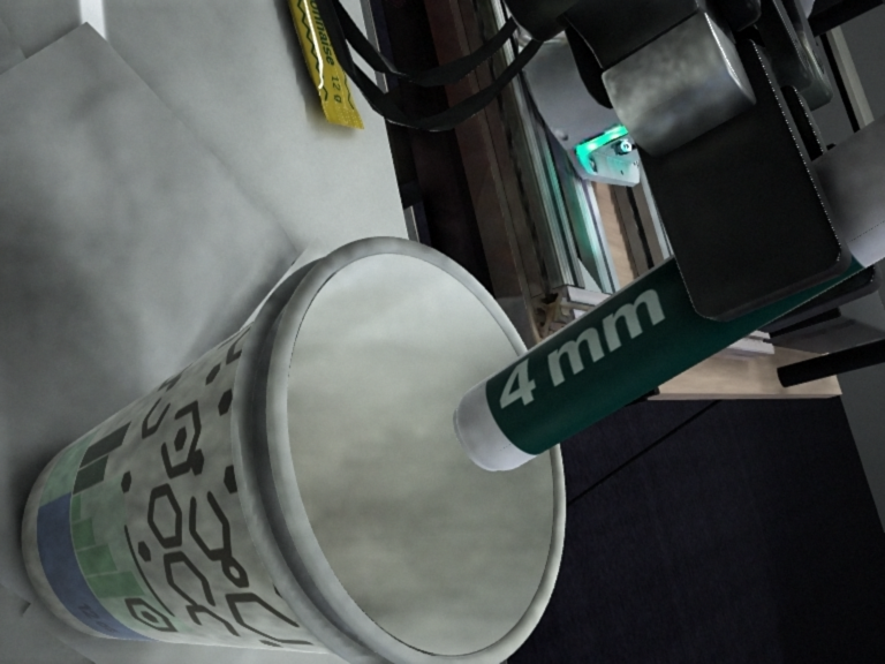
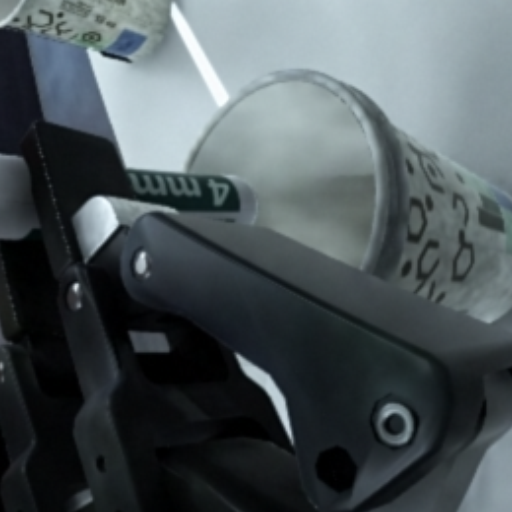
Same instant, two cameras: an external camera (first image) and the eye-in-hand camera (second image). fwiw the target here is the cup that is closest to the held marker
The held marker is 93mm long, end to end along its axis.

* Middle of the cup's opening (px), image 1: (448, 440)
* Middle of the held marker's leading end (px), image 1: (478, 436)
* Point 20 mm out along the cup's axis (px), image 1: (528, 417)
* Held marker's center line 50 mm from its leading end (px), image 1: (693, 304)
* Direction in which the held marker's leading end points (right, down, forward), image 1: [-0.70, 0.51, 0.50]
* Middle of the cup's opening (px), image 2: (259, 212)
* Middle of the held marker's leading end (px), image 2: (238, 206)
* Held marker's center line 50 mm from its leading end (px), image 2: (103, 203)
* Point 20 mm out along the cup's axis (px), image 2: (206, 200)
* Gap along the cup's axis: 7.6 mm
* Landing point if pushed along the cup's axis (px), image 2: (257, 211)
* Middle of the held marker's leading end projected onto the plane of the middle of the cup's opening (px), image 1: (449, 444)
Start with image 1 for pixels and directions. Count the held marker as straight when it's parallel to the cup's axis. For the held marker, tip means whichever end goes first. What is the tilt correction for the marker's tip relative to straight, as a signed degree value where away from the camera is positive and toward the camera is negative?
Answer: +2°
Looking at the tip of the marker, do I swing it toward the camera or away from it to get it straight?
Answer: Away
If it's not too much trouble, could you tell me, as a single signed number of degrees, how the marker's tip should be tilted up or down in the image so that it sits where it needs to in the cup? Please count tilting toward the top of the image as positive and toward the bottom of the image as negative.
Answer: +13°
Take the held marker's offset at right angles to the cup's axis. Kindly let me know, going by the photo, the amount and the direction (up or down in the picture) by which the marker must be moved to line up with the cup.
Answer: Up, 0.9 mm
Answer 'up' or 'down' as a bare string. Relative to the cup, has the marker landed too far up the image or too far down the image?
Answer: down
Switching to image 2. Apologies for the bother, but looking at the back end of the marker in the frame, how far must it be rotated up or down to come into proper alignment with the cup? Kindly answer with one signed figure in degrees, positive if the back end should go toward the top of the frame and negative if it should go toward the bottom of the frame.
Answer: +8°
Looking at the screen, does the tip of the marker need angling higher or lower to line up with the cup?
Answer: Lower
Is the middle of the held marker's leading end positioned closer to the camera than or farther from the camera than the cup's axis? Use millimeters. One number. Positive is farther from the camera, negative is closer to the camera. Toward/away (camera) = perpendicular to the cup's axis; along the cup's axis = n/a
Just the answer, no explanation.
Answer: 0.8
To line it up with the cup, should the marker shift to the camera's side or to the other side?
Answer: the camera's side
